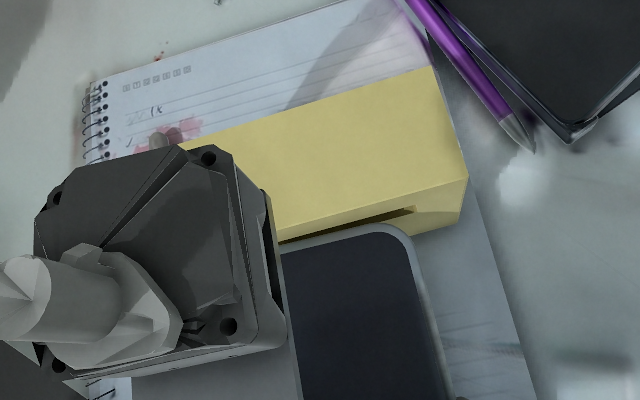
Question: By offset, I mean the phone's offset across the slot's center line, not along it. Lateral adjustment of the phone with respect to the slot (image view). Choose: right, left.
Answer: Right
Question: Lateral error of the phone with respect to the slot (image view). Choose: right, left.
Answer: Left
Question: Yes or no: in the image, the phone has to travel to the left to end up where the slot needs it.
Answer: No
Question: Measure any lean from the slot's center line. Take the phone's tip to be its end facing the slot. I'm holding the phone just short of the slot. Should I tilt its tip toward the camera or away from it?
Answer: Away from the camera.
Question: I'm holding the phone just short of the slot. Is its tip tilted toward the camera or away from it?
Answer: Toward the camera.
